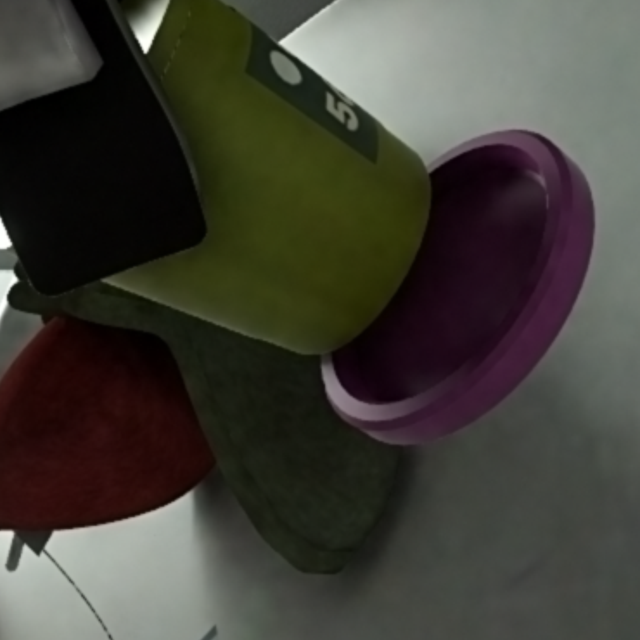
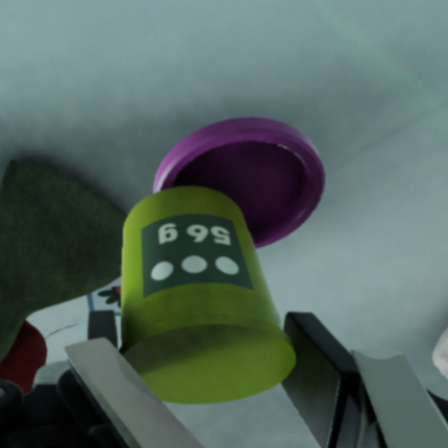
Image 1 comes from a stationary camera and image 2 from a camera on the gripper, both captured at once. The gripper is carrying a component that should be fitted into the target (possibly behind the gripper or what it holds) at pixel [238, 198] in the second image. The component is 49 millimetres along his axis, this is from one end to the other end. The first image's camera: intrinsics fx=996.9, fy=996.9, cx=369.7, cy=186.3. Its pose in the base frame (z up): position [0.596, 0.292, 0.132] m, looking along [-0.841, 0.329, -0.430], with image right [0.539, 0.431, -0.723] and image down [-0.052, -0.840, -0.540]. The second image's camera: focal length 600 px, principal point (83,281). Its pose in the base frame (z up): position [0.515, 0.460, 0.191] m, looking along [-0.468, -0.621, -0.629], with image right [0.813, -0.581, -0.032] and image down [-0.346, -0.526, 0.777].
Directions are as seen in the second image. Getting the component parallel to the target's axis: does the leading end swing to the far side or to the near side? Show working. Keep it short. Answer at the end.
If it were straight, the component would be seen about 46° from end-on
It's seen about 51° from end-on
Its tail end leans 51 - 46 = 5° to the far side, so its leading end points to the near side
=> Far side

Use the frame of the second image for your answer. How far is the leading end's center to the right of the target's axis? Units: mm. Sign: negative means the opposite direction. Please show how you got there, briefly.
Leading end at (182,225), target at (238,198)
Gap along the axis ≈ 2.4 mm
Pushed straight in, it lands at (181,220)
Its miss has a component of 59.0 px left
Scale that way ≈ 3.33 px/mm
Offset = 59.0 / 3.33 = 17.7 mm
=> -17.7

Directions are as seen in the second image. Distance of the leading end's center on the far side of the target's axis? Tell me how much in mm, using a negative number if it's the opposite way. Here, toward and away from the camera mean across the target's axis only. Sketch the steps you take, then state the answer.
The second image: leading end at (182,225), target at (238,198)
The first image: leading end at (357,251), target at (431,267)
Let g be the gap along the axis, d the offset away from the second image's camera, and s the offset to the right in the second image
s ≈ -17.7 mm
In the second image it looks 4.5 mm out along the axis: 0.7 g + 0.71 d + 0.05 s = 4.5
In the first image it looks 4.9 mm across the axis (down is positive): 1.0 d + 0.02 s = 4.9
Solving: g = 2.4 mm, d = 5.3 mm
=> 5.3
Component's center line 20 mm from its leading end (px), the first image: (255,192)
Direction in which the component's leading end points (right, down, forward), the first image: [0.77, 0.48, 0.43]
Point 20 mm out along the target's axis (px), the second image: (247,248)
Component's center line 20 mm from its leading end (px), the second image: (187,278)
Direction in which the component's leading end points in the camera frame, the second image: [0.01, -0.82, 0.57]
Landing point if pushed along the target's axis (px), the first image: (367,258)
